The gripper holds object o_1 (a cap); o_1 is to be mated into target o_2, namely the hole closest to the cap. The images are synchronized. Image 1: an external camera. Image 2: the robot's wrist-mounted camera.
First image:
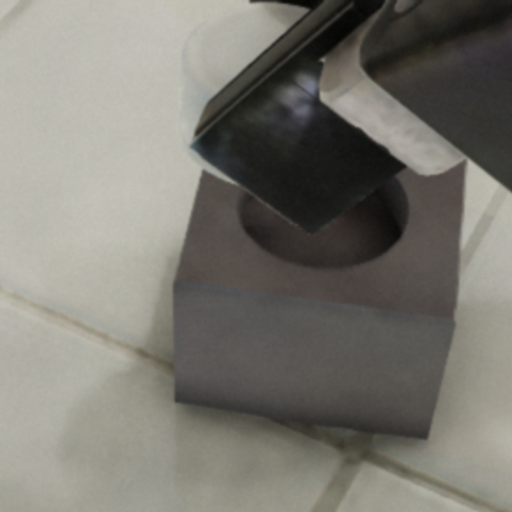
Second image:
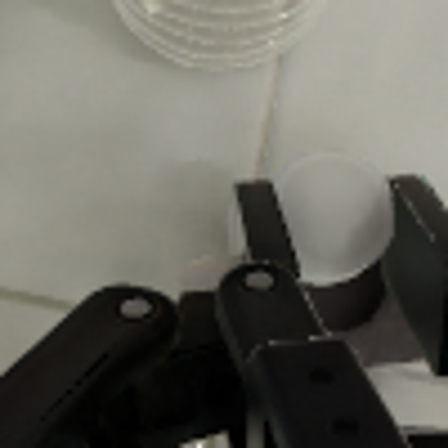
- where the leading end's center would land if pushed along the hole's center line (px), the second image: [303, 236]
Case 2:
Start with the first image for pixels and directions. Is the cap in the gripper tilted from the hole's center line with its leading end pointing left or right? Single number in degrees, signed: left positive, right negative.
1
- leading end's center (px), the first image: [267, 127]
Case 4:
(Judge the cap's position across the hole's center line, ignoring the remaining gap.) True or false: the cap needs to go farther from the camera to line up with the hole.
True
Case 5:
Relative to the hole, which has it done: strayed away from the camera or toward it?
toward
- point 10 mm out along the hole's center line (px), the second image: [345, 265]
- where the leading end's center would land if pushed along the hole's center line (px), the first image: [261, 223]
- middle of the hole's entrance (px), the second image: [336, 270]
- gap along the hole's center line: 19.9 mm
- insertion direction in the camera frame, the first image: [-0.01, 0.64, 0.77]
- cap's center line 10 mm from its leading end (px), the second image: [328, 212]
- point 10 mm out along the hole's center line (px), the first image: [327, 157]
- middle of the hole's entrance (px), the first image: [322, 203]
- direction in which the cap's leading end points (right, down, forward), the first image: [-0.03, 0.65, 0.76]
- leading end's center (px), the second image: [318, 221]
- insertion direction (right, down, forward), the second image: [-0.01, 0.22, 0.98]
